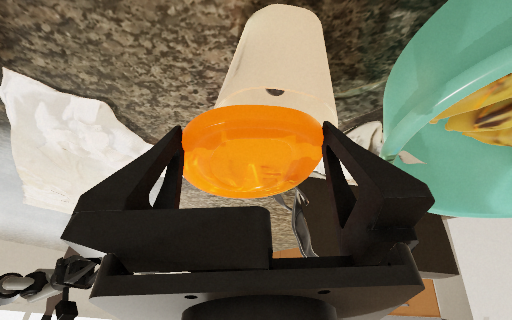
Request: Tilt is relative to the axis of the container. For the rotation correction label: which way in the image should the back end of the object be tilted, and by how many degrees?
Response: Left, 7.3°

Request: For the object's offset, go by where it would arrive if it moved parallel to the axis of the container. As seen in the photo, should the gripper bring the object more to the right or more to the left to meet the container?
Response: It should bring it more to the right.

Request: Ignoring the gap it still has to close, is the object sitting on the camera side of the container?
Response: No

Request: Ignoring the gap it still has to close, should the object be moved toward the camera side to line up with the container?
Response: Yes

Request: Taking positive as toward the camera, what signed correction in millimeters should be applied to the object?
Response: +4.3 mm

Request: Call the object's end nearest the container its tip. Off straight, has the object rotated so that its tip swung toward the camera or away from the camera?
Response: Toward the camera
